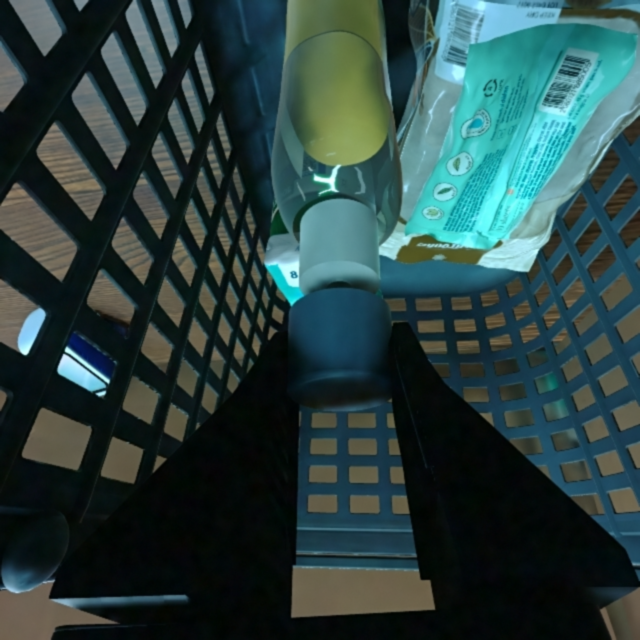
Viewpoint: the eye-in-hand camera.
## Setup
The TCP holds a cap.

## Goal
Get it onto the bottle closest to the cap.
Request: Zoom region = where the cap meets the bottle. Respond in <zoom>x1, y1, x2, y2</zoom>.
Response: <zoom>210, 190, 470, 450</zoom>
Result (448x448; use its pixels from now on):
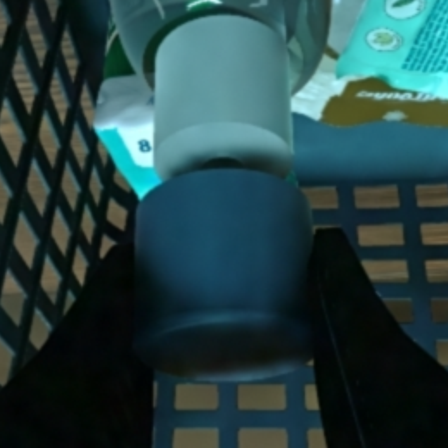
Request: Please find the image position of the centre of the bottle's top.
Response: (223, 169)
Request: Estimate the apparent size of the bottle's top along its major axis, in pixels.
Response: 142
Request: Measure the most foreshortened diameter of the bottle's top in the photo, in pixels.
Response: 78
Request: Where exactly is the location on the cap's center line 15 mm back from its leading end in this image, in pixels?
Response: (225, 292)
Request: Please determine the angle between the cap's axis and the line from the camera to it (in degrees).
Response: 59.6
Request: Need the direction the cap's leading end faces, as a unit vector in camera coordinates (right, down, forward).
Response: [0.00, -0.87, 0.50]
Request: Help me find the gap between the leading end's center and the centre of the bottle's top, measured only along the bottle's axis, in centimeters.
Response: 0.86
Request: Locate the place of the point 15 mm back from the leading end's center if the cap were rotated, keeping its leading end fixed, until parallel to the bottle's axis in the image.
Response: (223, 293)
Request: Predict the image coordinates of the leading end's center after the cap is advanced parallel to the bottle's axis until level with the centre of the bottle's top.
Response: (223, 178)
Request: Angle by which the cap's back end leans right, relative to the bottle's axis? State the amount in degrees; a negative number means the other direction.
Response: 1.0
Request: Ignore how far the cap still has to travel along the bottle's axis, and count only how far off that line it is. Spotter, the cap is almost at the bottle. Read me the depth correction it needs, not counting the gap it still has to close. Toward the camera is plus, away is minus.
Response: +3.2 mm
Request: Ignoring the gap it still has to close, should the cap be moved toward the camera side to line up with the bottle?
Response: Yes
